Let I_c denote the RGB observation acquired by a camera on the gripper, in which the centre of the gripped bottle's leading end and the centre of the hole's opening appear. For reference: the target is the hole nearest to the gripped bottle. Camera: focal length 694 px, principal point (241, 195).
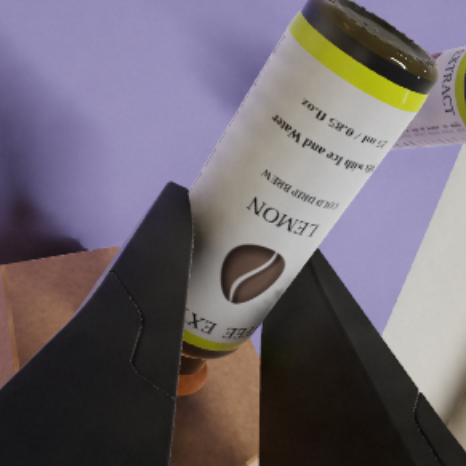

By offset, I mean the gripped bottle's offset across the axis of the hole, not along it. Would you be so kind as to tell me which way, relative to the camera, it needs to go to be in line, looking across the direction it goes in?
Away from the camera
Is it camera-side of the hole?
Yes.
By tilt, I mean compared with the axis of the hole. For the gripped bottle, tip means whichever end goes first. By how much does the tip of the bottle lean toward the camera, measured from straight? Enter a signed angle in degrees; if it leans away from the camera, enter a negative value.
-4.9°
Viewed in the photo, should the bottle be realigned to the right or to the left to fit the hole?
Left
